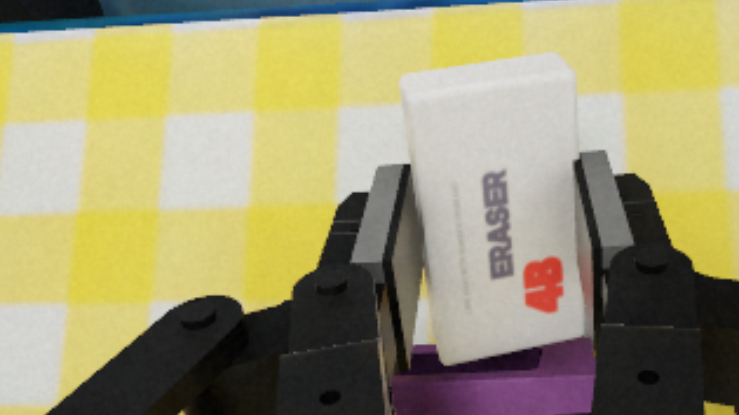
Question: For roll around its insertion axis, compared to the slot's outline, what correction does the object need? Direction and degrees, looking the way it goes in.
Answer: Clockwise 19°

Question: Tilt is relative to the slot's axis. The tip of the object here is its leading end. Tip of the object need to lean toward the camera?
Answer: Yes

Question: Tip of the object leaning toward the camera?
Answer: No

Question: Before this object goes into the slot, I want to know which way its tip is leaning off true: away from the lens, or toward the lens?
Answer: Away from the lens

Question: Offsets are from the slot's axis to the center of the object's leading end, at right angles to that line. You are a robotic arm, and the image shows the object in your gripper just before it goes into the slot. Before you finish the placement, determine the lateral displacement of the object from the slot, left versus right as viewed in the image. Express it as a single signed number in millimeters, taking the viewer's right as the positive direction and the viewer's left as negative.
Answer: +9.5 mm

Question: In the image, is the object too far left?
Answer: No

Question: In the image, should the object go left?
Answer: Yes

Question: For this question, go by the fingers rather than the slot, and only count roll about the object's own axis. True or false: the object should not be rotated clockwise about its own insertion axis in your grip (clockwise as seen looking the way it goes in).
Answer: False

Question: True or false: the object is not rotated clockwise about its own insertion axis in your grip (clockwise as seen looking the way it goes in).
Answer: True

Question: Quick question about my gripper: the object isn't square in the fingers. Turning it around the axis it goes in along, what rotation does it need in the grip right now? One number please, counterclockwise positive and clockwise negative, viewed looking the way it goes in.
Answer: -13°

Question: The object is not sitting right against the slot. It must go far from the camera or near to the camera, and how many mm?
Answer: Far from the camera, by 2.8 mm.

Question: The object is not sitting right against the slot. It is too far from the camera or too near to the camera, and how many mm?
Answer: Too near to the camera, by 2.8 mm.
